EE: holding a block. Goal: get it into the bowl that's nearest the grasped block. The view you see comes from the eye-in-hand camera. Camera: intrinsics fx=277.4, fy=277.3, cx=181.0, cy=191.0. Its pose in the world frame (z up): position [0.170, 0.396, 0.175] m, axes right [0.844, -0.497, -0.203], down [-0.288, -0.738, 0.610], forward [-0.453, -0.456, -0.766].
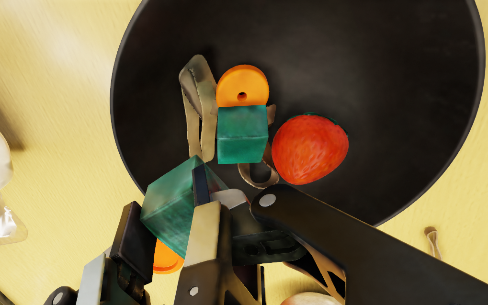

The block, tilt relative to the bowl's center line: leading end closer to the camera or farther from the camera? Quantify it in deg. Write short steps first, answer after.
Leading end at (193, 191)
20 mm back along its center line: (191, 215)
If it were straight, that would be at (186, 214)
The difference has a component of 0.1 px farther from the camera
At about 1.4 px/mm, that's 0.1 / 1.4 = 0.1 mm
Its tail end leans asin(0.1 / 20) = 0° that way
Answer: 0°
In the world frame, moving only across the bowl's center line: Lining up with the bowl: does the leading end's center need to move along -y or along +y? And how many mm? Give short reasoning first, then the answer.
Move right ≈ 34.9 mm, along [0.85, -0.52, 0.00]
Move farther from the camera ≈ -30.9 mm, along [-0.52, -0.85, 0.00]
y: 34.9 × -0.52 + -30.9 × -0.85 = 8.1 mm
Answer: +y, 8.1 mm
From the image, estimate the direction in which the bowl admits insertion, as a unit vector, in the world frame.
[0.00, 0.00, -1.00]
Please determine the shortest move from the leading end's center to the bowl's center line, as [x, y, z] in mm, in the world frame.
[45.9, 8.3, 0.0]
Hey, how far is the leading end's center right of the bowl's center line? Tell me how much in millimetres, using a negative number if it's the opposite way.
-34.9
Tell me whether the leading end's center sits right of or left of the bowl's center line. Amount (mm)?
left, 34.9 mm
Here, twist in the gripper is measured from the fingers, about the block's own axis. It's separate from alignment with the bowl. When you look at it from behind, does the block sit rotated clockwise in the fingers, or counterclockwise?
counterclockwise
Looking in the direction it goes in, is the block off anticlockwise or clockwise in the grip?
anticlockwise
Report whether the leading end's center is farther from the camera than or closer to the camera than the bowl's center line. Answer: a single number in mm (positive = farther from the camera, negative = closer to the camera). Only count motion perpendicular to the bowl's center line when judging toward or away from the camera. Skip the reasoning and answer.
+30.9
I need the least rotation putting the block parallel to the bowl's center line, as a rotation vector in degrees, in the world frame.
[-4, -6, 0]
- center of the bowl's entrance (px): (265, 141)
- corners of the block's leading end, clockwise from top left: (148, 185), (195, 151), (238, 197), (191, 223)
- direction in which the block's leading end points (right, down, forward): [0.08, -0.63, 0.78]
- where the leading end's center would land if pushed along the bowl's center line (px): (196, 180)
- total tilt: 7°
